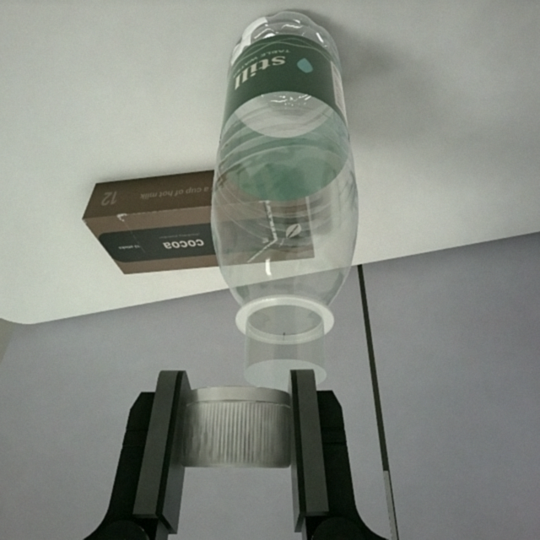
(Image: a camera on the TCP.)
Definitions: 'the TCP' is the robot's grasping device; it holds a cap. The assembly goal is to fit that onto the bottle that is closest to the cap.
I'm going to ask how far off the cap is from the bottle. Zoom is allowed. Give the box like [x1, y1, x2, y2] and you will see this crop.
[120, 260, 380, 520]
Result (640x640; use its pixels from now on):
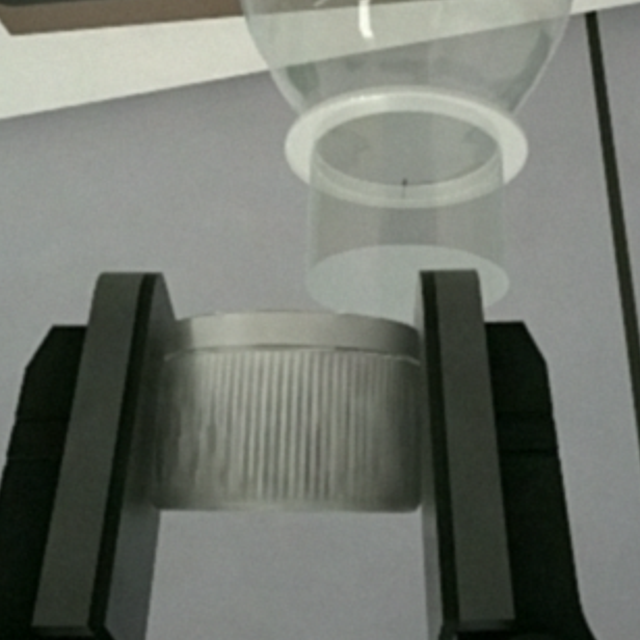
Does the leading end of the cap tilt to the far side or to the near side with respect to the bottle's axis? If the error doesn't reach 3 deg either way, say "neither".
near side
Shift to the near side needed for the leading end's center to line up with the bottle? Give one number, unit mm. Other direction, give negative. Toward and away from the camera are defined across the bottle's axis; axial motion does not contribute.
-1
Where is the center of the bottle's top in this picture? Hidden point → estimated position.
(406, 286)
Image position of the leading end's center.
(294, 331)
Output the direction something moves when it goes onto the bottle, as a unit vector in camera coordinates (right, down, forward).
[0.01, -0.82, 0.58]
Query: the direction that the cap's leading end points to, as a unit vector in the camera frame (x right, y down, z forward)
[0.01, -0.91, 0.42]
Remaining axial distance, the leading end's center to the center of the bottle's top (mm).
6 mm
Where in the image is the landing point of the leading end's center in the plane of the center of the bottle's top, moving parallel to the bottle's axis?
(296, 281)
